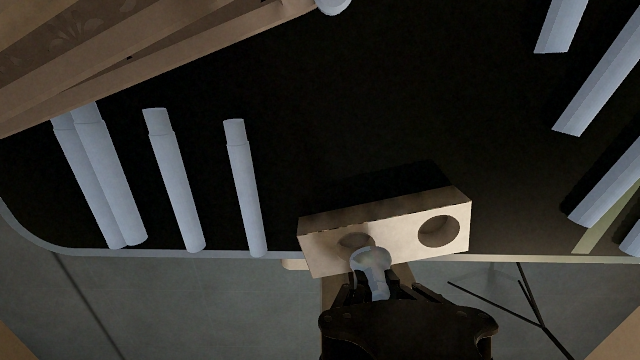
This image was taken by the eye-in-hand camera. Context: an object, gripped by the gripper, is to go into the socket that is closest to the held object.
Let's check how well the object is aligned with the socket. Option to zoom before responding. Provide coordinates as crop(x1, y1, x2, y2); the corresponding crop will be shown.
crop(330, 240, 430, 340)
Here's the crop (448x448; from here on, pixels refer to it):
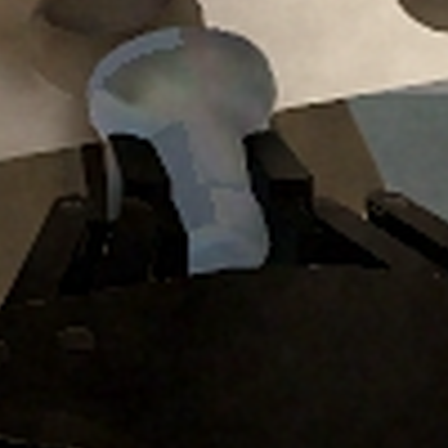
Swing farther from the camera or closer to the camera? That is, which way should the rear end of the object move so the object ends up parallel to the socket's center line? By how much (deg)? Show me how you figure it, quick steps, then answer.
If it were straight, the object would be seen about 47° from end-on
It's seen about 55° from end-on
Its rear end leans 55 - 47 = 8° farther from the camera, so its leading end points closer to the camera
So: closer, 8°
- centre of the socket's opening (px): [115, 34]
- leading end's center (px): [179, 86]
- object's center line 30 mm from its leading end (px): [214, 241]
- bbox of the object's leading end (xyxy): [88, 26, 271, 140]
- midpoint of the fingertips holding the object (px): [191, 179]
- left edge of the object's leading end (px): [88, 101]
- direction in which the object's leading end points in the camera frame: [-0.02, -0.57, 0.82]
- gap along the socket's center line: 16.6 mm
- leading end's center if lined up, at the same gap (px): [128, 96]
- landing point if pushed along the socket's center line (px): [162, 25]
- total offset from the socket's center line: 9.9 mm
